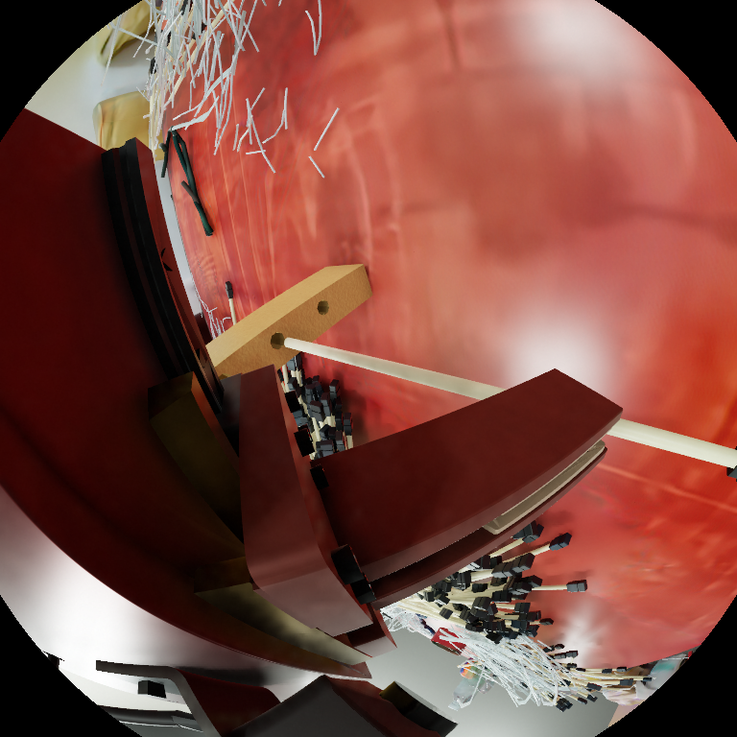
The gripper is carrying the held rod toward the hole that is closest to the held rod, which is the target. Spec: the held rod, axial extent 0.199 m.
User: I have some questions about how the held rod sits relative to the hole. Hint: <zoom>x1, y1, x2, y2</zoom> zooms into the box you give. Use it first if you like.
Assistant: <zoom>250, 280, 350, 380</zoom>
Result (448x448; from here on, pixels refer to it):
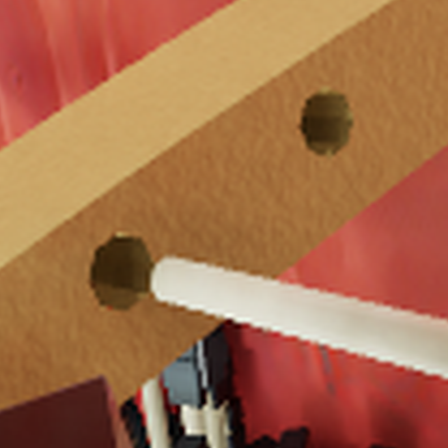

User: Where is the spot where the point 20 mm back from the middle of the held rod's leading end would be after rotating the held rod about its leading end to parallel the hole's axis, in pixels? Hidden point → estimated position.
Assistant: (284, 303)

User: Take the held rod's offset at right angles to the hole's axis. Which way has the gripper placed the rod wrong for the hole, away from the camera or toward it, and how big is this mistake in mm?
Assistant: Toward the camera, 1 mm.

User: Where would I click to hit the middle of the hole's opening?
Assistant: (122, 272)

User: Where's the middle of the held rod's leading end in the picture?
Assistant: (169, 279)

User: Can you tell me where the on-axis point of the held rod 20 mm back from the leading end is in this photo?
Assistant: (283, 307)

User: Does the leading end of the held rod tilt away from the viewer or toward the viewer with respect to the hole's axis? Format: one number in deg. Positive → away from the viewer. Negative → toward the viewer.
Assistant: 0

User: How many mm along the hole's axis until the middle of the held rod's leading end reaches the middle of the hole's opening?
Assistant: 12 mm

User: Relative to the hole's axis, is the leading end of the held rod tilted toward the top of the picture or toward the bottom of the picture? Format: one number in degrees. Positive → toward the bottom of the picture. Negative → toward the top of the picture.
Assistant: -1

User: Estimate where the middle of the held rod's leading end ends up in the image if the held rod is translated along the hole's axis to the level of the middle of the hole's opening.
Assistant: (112, 267)
